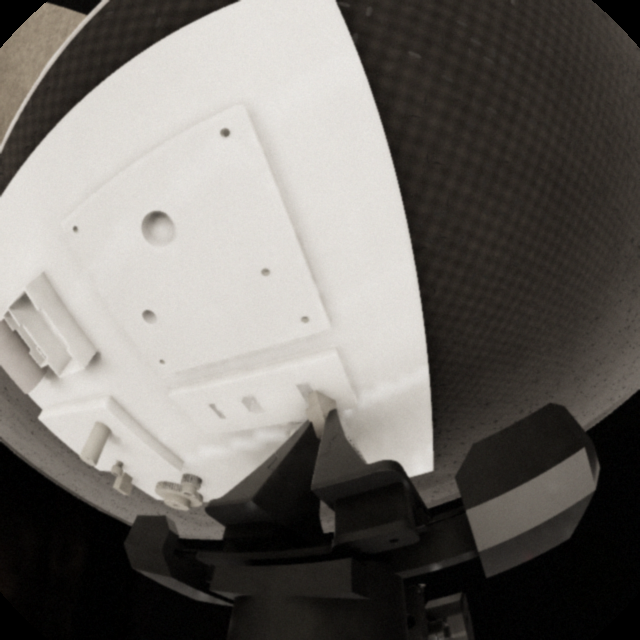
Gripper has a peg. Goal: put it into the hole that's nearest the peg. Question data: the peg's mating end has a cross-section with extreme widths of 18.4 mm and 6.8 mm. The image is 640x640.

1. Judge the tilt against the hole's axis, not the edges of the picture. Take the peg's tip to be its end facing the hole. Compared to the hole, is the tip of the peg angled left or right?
Left.
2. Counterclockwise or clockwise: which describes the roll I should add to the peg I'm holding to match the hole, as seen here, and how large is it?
Clockwise, 22°.
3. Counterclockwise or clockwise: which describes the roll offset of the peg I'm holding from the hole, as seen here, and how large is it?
Counterclockwise, 22°.
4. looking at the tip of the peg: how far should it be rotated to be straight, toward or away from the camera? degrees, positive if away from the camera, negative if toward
+7°
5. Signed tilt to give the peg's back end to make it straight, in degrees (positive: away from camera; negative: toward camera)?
-7°
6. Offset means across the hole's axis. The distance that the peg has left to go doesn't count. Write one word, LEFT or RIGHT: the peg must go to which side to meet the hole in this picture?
LEFT
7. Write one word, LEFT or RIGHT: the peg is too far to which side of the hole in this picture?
RIGHT
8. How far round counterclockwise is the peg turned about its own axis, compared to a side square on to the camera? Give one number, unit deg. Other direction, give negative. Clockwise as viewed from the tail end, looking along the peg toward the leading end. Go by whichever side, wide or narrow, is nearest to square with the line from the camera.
35
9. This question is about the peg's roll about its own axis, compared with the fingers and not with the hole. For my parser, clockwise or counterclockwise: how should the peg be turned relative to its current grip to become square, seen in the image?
clockwise
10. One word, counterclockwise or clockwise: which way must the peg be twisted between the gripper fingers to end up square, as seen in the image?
clockwise
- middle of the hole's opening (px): [307, 394]
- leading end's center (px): [322, 397]
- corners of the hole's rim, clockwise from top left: [295, 385], [308, 382], [318, 402], [307, 404]
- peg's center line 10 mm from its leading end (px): [324, 412]
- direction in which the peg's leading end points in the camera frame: [-0.13, -0.66, 0.74]
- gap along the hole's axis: 4.1 mm
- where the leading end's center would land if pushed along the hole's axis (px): [321, 392]
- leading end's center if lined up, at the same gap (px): [307, 399]
